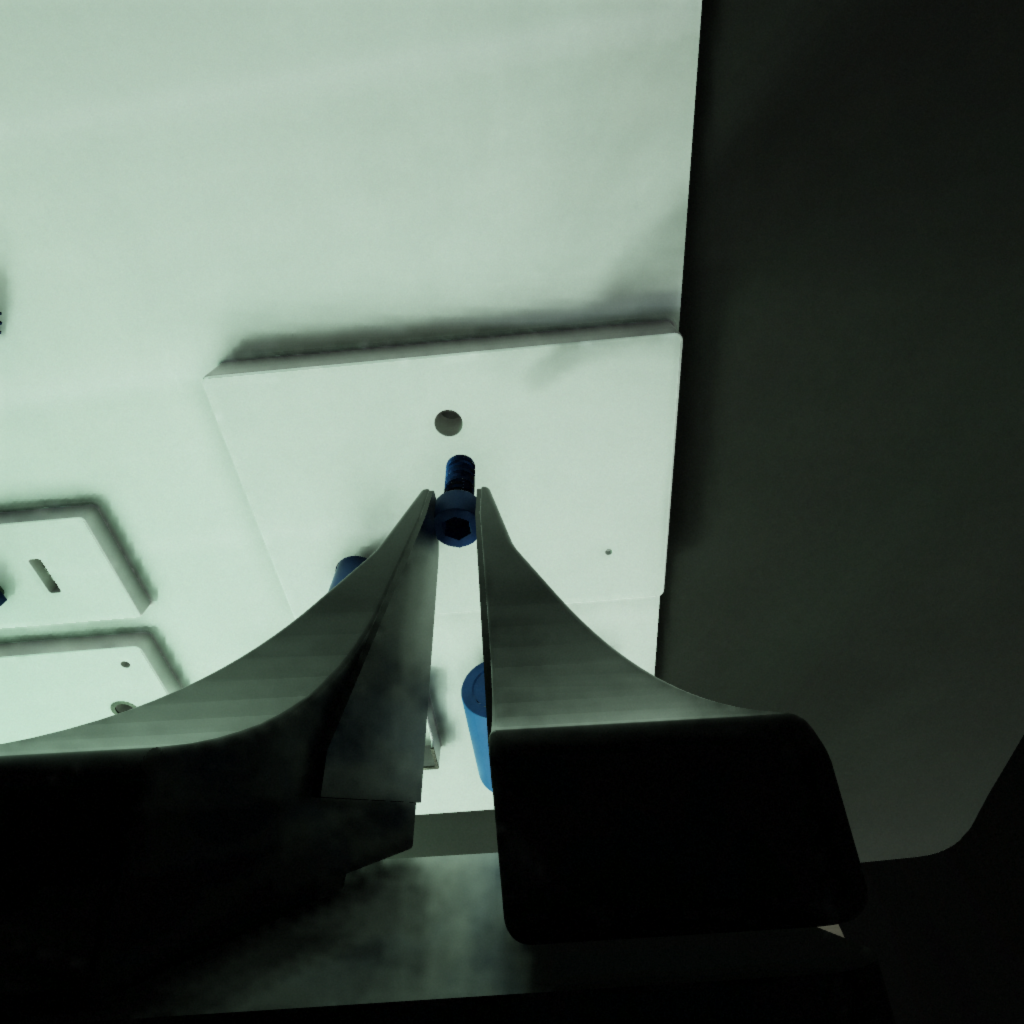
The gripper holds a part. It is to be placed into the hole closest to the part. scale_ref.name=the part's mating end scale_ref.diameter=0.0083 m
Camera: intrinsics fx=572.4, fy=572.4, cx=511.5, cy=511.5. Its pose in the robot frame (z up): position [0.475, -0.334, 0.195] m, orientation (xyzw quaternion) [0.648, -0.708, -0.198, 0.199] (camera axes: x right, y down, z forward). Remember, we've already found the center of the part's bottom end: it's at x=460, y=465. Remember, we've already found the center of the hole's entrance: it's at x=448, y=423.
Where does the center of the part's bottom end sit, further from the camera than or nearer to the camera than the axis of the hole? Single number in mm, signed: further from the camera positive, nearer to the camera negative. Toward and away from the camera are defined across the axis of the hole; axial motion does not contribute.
0.0

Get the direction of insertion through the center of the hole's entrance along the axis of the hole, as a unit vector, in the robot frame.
[0.00, 0.00, -1.00]

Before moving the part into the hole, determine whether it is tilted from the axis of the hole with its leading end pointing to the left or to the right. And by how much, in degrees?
left, 1 degree

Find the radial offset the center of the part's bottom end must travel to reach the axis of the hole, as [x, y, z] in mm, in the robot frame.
[1.4, 5.2, 0.0]

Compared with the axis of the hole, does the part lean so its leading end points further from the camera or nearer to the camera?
nearer

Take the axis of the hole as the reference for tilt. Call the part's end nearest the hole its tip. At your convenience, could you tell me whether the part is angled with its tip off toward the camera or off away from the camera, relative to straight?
Toward

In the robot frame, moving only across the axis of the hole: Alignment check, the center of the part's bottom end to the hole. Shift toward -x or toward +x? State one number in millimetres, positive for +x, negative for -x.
+1.4

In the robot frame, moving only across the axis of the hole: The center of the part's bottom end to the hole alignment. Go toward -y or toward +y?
+y

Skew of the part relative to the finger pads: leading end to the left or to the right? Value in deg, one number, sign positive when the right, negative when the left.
+1

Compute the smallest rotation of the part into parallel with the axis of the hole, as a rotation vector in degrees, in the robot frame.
[0, 5, 0]
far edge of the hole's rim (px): x=447, y=435
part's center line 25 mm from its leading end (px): x=456, y=519
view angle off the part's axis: 33 degrees
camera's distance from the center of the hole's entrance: 19.1 cm
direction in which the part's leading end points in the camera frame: [-0.03, -0.61, 0.79]
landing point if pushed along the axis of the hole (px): x=464, y=425
